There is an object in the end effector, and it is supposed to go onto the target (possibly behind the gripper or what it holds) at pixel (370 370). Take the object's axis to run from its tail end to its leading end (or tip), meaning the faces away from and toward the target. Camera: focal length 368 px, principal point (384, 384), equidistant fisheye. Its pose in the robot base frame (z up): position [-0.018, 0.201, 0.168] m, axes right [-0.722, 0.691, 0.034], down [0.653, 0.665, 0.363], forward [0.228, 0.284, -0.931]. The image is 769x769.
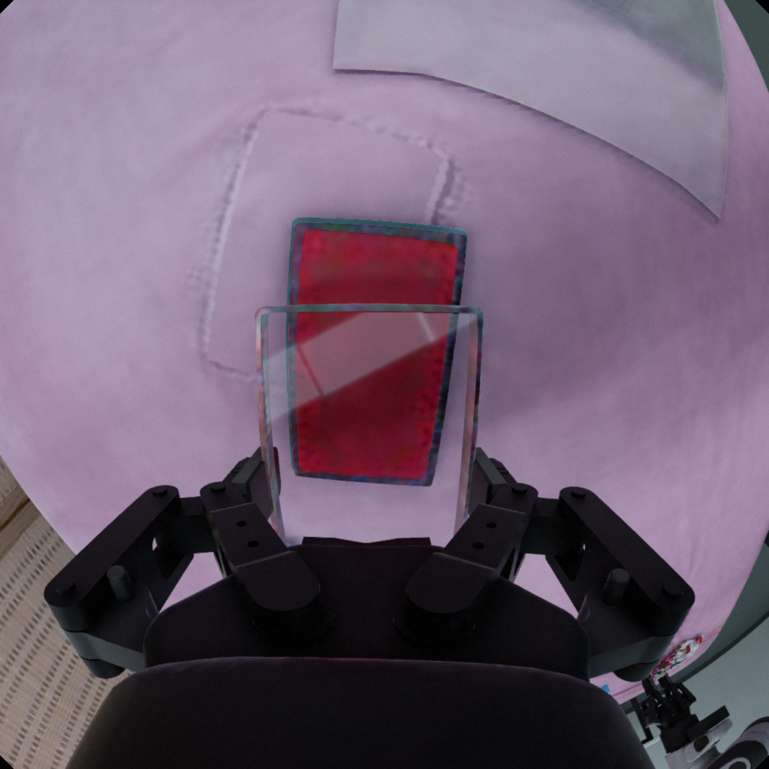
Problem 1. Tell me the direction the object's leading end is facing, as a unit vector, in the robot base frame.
[0.10, 0.10, -0.99]
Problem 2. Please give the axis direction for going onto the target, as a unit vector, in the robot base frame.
[0.00, 0.00, -1.00]
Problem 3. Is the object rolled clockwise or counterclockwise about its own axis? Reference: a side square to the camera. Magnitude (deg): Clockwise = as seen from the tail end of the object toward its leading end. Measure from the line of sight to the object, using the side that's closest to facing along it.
1° counterclockwise
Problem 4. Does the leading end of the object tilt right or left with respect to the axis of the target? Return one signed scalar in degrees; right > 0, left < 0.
0
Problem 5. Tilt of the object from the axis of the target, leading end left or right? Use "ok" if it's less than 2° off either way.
ok
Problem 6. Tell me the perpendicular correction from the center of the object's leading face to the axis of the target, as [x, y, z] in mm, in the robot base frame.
[-22.3, -21.3, 0.0]
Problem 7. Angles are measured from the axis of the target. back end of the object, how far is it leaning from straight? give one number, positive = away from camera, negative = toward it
-8°
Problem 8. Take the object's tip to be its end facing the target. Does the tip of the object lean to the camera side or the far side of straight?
It leans to the far side, by 8°.
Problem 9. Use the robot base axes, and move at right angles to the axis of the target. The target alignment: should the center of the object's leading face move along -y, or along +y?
-y
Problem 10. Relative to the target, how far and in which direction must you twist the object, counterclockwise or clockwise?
Twist it 4° clockwise.
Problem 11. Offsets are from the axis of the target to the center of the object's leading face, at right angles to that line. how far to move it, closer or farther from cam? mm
closer, 30.8 mm
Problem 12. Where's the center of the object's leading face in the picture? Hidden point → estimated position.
(367, 474)
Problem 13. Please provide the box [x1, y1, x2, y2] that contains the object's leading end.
[258, 305, 476, 588]
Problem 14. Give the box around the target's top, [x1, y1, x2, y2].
[291, 221, 469, 487]
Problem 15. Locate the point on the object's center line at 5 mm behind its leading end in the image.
(367, 480)
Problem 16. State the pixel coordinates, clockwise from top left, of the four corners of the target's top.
(291, 221), (469, 234), (433, 487), (292, 480)
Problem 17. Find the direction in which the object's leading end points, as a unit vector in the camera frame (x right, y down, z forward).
[-0.03, -0.23, 0.97]
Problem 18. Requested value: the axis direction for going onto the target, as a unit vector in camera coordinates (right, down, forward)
[-0.03, -0.36, 0.93]
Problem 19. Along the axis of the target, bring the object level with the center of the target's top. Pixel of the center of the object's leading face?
(368, 433)
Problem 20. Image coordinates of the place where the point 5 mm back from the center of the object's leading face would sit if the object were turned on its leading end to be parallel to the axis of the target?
(367, 481)
